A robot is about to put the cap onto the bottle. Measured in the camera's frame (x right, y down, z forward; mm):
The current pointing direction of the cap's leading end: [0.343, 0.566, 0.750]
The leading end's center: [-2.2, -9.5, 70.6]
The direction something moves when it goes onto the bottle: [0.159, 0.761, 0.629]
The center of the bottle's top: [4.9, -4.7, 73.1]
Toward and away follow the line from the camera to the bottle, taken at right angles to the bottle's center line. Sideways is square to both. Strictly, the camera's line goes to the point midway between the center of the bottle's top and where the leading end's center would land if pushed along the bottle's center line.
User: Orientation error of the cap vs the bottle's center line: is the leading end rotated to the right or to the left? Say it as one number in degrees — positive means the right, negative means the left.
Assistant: 12
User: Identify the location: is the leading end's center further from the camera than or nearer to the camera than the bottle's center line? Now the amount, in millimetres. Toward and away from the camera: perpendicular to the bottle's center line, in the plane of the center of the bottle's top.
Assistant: Further, 1.7 mm
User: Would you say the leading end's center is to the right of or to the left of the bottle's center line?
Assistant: Left
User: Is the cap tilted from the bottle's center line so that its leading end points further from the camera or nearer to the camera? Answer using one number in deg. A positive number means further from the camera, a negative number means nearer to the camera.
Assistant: 12
